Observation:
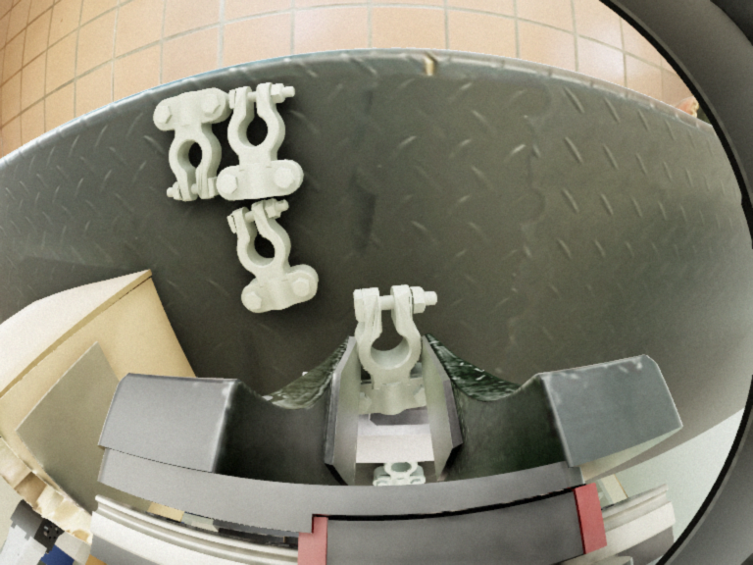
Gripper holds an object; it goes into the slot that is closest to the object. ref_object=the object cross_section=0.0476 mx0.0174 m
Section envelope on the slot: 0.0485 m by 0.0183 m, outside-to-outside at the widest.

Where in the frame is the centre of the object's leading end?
(390, 404)

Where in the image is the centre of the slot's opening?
(416, 409)

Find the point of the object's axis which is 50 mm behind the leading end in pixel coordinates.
(386, 314)

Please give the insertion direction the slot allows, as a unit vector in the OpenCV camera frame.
[-0.02, 0.79, 0.62]

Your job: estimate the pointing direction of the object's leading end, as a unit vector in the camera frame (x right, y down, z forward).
[0.05, 0.94, 0.34]

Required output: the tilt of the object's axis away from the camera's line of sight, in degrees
48.4 degrees

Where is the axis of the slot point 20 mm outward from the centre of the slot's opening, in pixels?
(421, 387)

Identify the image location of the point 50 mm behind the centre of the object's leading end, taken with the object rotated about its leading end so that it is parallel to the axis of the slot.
(397, 337)

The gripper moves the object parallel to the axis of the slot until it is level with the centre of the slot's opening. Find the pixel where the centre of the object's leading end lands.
(389, 408)

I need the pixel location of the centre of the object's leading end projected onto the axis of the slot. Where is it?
(417, 404)

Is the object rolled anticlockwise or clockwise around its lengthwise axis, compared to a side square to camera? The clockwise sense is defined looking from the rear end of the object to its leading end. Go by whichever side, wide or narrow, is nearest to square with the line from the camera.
anticlockwise

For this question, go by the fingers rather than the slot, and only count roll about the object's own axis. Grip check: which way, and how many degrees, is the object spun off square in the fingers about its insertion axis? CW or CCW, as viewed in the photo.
CCW 7.5°

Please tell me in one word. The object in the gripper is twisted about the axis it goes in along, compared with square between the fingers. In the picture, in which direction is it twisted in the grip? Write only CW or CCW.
CCW

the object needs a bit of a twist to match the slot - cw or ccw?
cw

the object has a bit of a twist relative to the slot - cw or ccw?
ccw

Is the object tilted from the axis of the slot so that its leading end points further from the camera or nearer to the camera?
nearer

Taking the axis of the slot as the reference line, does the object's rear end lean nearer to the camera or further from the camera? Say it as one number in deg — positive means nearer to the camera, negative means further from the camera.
-16.7

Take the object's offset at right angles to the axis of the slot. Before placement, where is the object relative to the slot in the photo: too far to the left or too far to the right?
It's too far to the left.

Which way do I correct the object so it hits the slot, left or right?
right

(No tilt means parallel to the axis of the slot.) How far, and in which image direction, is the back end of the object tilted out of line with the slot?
7.8° to the left
